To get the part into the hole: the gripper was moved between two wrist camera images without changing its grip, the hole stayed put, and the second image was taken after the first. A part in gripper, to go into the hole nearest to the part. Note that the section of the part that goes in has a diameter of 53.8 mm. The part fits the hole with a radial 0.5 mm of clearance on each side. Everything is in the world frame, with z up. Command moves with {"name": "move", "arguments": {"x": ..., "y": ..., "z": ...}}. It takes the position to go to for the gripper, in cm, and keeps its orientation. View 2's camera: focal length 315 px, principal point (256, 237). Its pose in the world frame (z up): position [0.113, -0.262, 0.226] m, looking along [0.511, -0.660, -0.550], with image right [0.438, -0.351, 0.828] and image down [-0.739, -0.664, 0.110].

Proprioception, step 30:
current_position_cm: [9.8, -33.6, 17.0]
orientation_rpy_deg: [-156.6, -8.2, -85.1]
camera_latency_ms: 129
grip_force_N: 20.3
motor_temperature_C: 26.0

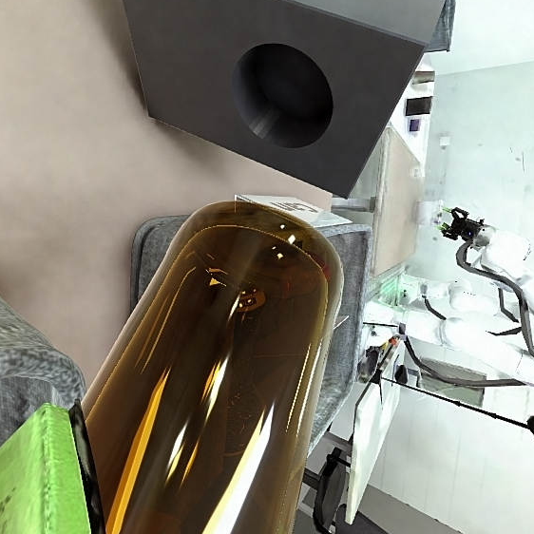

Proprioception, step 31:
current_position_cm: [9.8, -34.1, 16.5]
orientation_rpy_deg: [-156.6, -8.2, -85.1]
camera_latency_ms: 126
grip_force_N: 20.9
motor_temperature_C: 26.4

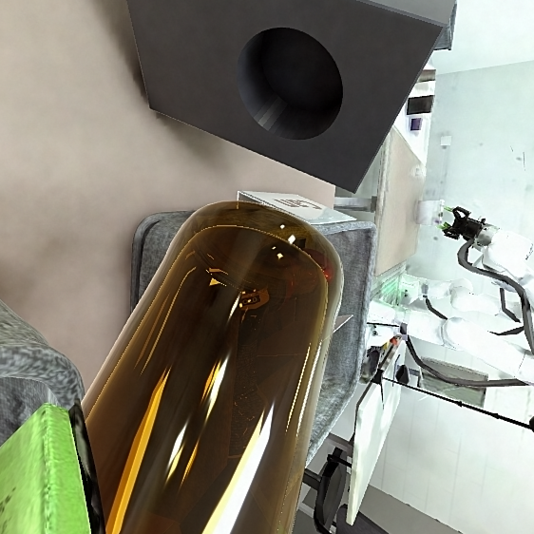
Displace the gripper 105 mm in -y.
{"name": "move", "arguments": {"x": 9.8, "y": -44.6, "z": 16.5}}

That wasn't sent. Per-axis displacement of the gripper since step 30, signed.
[0.0, -0.5, -0.5]

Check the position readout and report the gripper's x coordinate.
9.8

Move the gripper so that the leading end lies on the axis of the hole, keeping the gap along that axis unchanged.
{"name": "move", "arguments": {"x": 9.8, "y": -32.8, "z": 14.0}}
